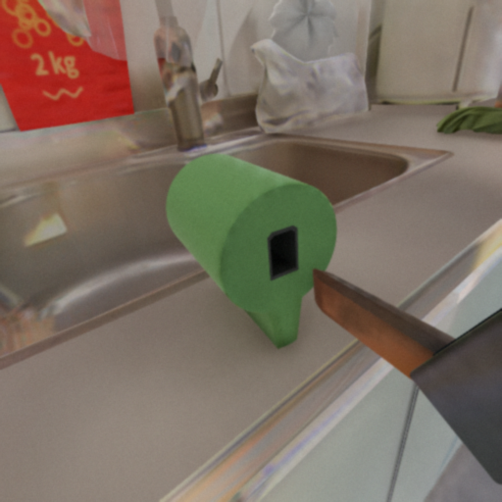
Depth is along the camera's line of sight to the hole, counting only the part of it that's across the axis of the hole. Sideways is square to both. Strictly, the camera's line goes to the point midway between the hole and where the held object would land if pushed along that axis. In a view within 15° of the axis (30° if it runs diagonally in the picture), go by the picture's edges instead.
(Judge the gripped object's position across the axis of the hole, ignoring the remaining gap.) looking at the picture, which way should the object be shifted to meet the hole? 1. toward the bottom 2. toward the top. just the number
2

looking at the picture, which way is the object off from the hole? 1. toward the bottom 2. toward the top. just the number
1

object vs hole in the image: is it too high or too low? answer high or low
low

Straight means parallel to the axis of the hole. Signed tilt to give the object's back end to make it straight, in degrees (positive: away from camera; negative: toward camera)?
+4.9°

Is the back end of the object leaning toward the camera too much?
Yes

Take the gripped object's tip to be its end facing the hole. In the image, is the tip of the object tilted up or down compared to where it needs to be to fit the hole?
down

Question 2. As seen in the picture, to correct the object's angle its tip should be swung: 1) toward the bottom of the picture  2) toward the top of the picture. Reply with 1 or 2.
2

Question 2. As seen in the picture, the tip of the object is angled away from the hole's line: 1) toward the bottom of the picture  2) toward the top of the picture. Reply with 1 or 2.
1

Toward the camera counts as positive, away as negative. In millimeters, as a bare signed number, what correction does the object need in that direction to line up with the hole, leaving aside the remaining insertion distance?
1

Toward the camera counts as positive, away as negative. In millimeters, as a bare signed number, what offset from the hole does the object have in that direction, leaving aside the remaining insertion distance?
-1
